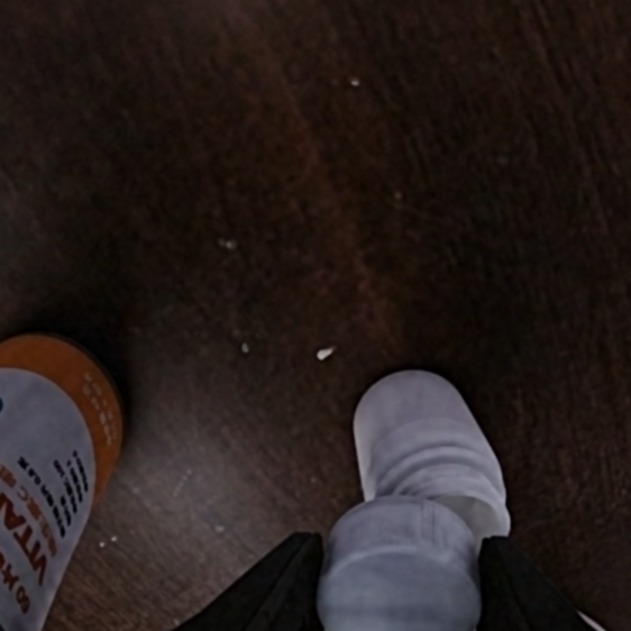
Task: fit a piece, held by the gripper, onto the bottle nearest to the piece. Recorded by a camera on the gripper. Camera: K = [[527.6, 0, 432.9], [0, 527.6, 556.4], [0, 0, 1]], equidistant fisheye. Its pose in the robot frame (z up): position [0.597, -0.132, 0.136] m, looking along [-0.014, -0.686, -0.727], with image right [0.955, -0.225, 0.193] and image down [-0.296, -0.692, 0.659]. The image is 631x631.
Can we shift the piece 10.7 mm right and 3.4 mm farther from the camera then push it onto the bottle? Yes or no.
No. Swing the piece's back end 9.4° right and 5.8° farther from the camera, pivoting on its leading end. Then make that move, and guide it straight on.

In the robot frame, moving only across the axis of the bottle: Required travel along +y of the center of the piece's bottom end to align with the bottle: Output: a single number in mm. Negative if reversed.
-3.8

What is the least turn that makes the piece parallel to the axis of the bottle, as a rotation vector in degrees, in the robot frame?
[6, 9, 0]

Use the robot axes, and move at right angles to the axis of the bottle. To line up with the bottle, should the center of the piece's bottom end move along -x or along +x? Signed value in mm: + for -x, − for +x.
-10.6

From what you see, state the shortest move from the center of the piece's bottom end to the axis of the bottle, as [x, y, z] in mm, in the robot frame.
[10.6, -3.8, 0.0]

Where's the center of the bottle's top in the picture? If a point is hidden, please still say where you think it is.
[451, 540]

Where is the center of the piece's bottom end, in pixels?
[401, 558]

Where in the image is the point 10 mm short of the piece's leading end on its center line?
[399, 593]

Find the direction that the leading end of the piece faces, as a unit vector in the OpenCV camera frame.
[-0.01, -0.62, 0.78]

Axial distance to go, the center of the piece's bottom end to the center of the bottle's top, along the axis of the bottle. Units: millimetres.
5.0 mm

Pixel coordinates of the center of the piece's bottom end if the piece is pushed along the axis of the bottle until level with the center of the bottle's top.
[397, 542]

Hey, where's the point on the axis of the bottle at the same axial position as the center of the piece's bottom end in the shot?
[457, 556]

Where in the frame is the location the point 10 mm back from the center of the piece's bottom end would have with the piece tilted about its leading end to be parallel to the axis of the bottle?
[409, 595]
